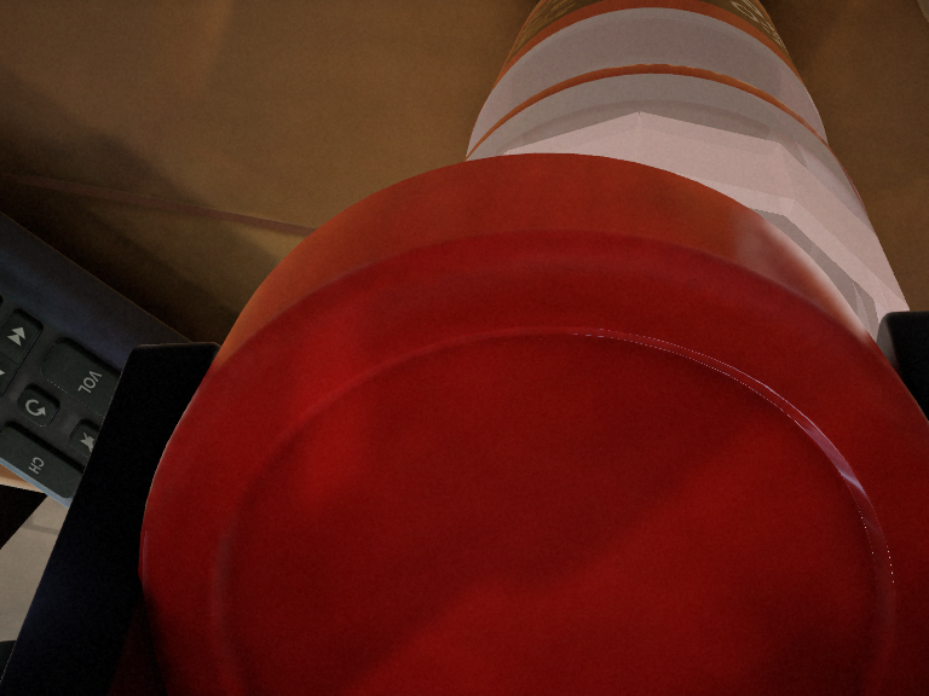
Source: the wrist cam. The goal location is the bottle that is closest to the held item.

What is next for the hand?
Swing the held item's back end 7° left and 3° to the far side, pivoting on its leading end. Shift the held item 7.5 mm right. Then slide it straight on.
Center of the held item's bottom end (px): [539, 482]
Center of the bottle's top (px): [637, 435]
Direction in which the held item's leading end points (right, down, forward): [0.05, -0.41, 0.91]
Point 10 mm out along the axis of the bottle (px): [633, 500]
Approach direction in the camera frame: [0.17, -0.44, 0.88]
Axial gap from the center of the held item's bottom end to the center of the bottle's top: 8.6 mm
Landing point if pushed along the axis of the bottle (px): [550, 428]
